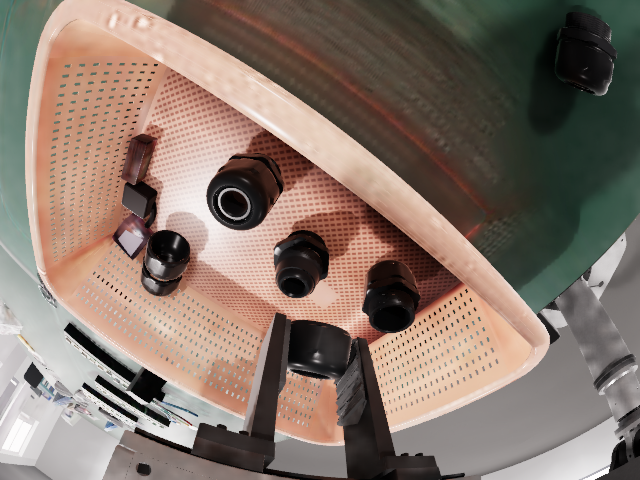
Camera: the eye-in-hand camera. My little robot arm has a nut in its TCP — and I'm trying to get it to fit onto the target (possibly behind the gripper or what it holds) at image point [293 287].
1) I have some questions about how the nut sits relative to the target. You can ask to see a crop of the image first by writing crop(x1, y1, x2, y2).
crop(270, 250, 420, 400)
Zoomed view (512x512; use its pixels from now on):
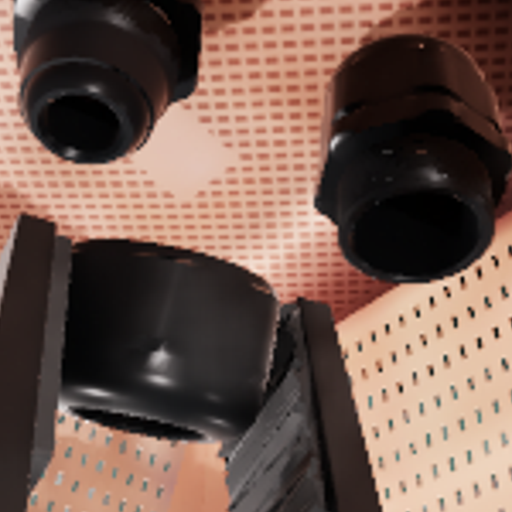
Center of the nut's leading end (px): (169, 278)
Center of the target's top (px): (80, 128)
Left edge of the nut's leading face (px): (60, 252)
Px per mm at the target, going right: 5.2
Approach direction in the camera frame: [0.13, -0.55, 0.83]
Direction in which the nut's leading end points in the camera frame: [0.20, -0.81, 0.56]
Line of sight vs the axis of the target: 45°
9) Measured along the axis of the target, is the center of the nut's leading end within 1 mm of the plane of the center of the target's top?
No
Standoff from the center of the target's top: 0.0281 m
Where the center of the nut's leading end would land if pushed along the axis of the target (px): (187, 164)
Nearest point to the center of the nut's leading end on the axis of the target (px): (48, 239)
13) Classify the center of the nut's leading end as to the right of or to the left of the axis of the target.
Right
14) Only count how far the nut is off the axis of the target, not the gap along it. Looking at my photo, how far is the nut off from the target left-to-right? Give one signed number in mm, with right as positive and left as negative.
+21.5 mm
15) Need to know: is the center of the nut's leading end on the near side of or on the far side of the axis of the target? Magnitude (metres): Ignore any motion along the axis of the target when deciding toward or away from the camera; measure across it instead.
Far side, 0.0032 m
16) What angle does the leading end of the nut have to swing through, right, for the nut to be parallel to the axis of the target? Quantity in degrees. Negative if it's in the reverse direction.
-1
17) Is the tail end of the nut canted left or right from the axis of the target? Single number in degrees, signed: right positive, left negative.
-1
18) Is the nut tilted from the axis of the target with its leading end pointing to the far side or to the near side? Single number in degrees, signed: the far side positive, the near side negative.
-22
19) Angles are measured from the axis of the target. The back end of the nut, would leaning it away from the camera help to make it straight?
No
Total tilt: 22°
